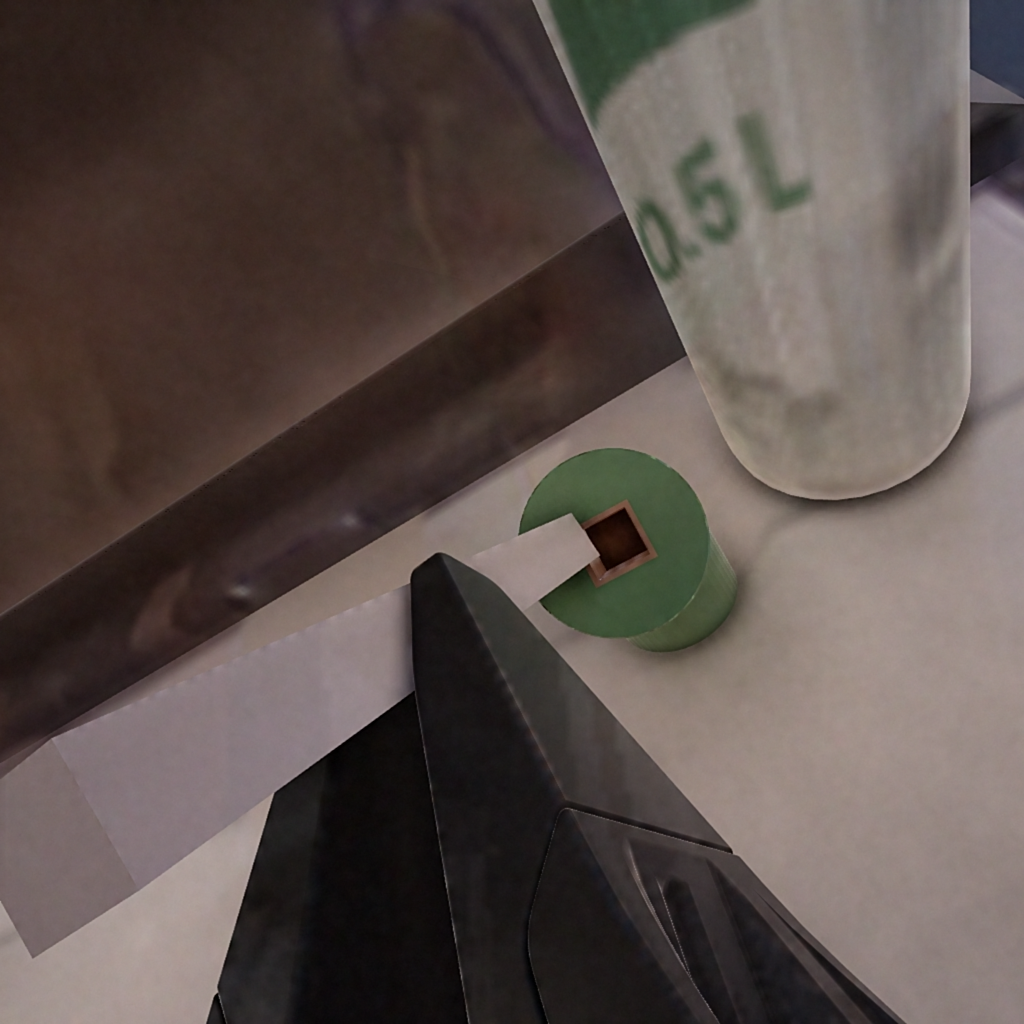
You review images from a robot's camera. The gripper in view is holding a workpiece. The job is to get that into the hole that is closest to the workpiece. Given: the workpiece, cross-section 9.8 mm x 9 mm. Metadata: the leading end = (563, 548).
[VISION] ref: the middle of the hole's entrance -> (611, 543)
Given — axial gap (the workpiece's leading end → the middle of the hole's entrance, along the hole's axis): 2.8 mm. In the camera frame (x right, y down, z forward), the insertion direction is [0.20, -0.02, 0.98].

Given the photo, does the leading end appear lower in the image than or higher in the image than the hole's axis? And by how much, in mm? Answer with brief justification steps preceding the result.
Leading end at (563, 548), hole at (611, 543)
Gap along the axis ≈ 2.8 mm
Pushed straight in, it lands at (565, 547)
Its miss has a component of 4.6 px toward the bottom of the picture
Scale that way ≈ 5.52 px/mm
Offset = 4.6 / 5.52 = 0.8 mm
=> 0.8 mm lower

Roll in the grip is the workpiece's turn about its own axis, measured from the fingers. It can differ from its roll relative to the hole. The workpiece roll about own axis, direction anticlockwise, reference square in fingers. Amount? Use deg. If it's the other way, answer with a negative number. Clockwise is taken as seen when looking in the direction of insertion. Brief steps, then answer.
Across its leading end, its midline runs from (549, 527) to (578, 569)
Square in the fingers, that would run from (549, 527) to (578, 569)
So it's rolled about 0°
=> 0

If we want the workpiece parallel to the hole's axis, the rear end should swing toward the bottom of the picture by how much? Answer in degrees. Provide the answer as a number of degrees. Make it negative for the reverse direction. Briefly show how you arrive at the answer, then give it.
Leading end at (563, 548)
50 mm back along its center line: (448, 615)
If it were straight, that would be at (505, 578)
The difference has a component of 39.3 px toward the bottom of the picture
At about 8.57 px/mm, that's 39.3 / 8.57 = 4.6 mm
Its rear end leans asin(4.6 / 50) = 5° that way, so its leading end points toward the top of the picture
=> -5

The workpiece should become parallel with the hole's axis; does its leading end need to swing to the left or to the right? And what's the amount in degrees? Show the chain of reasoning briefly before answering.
Leading end at (563, 548)
50 mm back along its center line: (448, 615)
If it were straight, that would be at (505, 578)
The difference has a component of 57.7 px to the left
At about 8.35 px/mm, that's 57.7 / 8.35 = 6.9 mm
Its rear end leans asin(6.9 / 50) = 8° that way, so its leading end points to the right
=> 8 degrees left

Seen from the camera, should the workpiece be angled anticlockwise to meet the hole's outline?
No

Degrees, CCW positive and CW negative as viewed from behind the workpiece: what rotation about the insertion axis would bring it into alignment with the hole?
-6°

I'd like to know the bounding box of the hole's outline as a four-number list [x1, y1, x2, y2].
[573, 506, 650, 580]

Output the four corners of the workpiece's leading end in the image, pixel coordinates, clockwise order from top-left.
(528, 542), (571, 512), (600, 555), (556, 584)

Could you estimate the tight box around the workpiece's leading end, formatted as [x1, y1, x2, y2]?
[528, 512, 600, 584]

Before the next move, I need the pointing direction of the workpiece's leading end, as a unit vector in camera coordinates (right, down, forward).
[0.33, -0.11, 0.94]

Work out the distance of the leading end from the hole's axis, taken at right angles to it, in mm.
8.3
